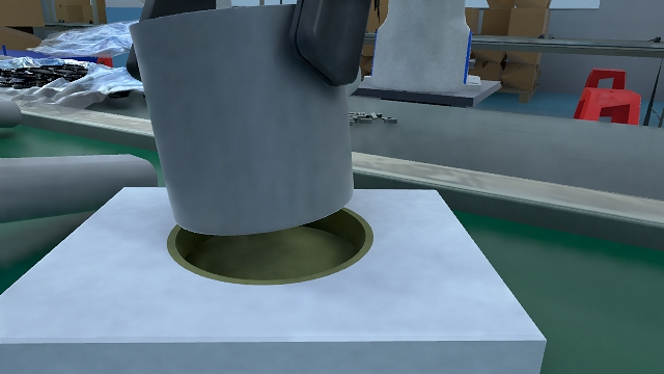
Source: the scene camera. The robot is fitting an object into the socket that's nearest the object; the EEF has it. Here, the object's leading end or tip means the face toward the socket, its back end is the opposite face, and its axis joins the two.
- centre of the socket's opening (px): (272,231)
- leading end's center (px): (266,202)
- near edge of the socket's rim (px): (274,280)
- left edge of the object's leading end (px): (175,215)
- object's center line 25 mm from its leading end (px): (254,122)
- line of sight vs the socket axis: 65°
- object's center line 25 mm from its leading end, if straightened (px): (263,122)
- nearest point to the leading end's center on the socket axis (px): (272,207)
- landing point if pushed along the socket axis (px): (266,226)
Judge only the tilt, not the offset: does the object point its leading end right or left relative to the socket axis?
right
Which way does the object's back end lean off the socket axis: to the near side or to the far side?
far side
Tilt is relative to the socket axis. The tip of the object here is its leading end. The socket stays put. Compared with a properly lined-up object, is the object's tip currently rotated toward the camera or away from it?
The tip is rotated 5° toward the camera.
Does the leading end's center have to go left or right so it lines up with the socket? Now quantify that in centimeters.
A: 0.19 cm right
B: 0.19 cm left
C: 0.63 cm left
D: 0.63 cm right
A
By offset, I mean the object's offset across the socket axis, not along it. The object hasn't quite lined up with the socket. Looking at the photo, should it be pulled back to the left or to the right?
It should be pulled back to the right.
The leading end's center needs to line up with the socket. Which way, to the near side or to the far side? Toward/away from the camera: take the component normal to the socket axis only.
near side
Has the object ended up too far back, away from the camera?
Yes
